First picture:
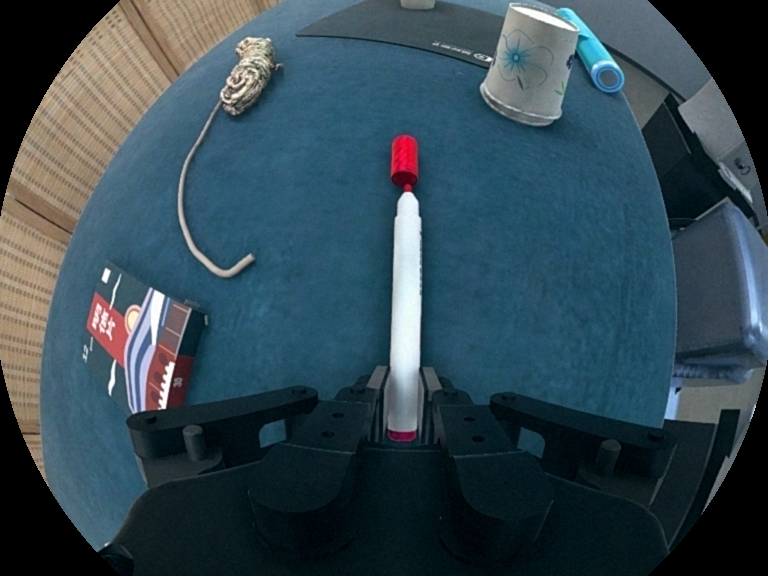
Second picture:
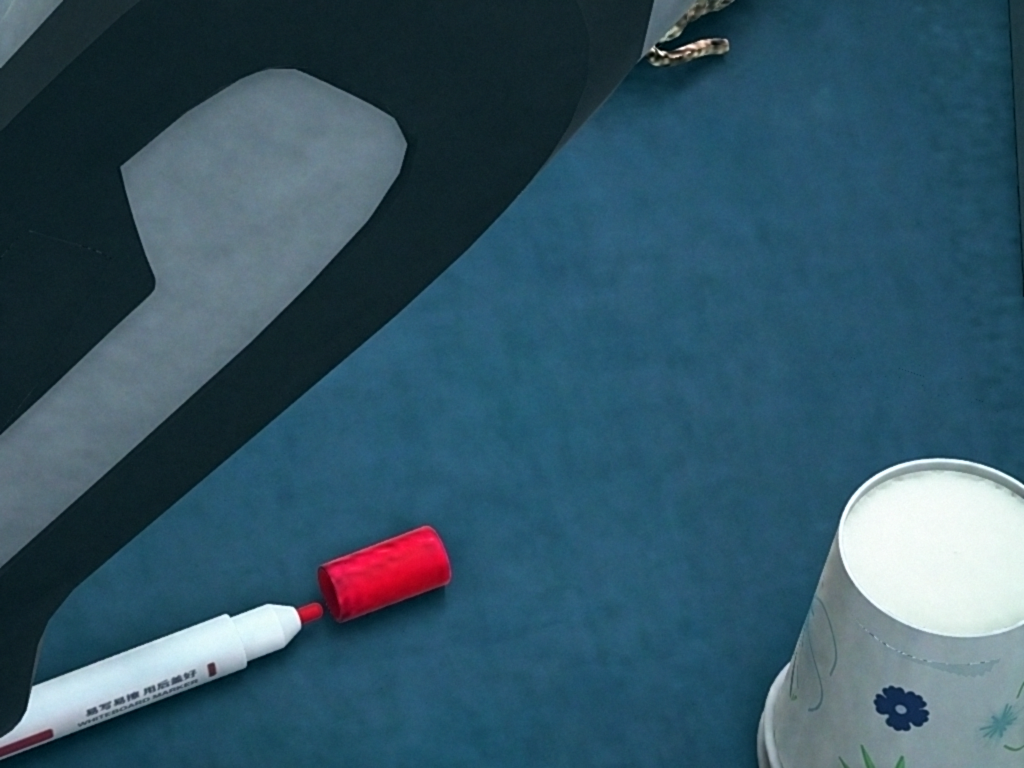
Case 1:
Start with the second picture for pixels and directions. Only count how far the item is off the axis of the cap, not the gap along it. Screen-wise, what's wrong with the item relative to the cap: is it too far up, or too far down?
It's too far down on the screen.
